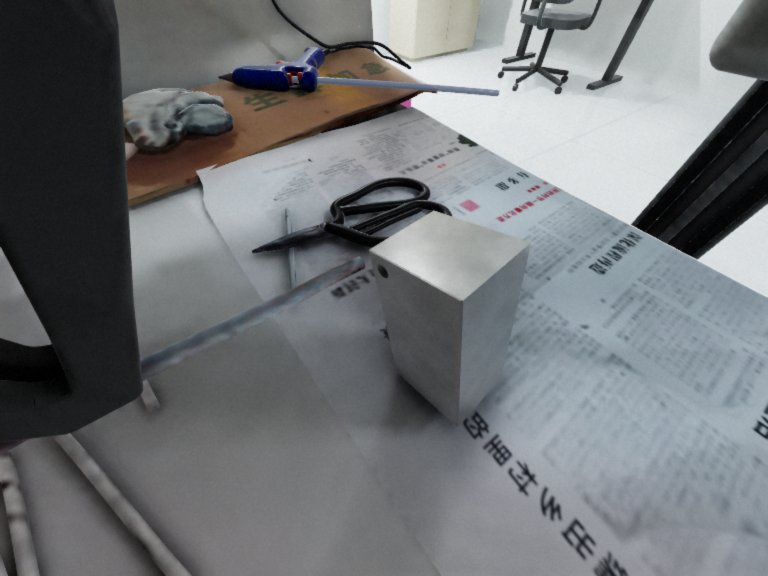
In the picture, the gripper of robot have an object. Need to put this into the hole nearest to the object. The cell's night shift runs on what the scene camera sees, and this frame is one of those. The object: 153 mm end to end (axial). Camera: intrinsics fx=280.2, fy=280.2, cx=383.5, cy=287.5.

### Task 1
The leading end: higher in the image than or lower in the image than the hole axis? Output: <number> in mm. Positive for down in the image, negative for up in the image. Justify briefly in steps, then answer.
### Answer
Leading end at x=361, y=262, hole at x=382, y=271
Gap along the axis ≈ 5.7 mm
Pushed straight in, it lands at x=374, y=255
Its miss has a component of 18.6 px up in the image
Scale that way ≈ 2.75 px/mm
Offset = 18.6 / 2.75 = 6.8 mm
Final answer: -6.8
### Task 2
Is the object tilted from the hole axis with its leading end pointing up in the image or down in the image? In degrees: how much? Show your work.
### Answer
Leading end at x=361, y=262
50 mm back along its center line: x=213, y=338
If it were straight, that would be at x=222, y=349
The difference has a component of 13.4 px up in the image
At about 3.7 px/mm, that's 13.4 / 3.7 = 3.6 mm
Its back end leans asin(3.6 / 50) = 4° that way, so its leading end points down in the image
Final answer: Down, 4°
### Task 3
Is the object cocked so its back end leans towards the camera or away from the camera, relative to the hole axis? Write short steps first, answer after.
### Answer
If it were straight, the object would be seen about 67° from end-on
It's seen about 63° from end-on
Its back end leans 67 - 63 = 4° towards the camera, so its leading end points away from the camera
Final answer: Towards
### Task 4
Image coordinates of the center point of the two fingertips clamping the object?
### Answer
x=105, y=398
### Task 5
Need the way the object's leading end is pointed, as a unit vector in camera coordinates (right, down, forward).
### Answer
[0.76, -0.45, 0.48]
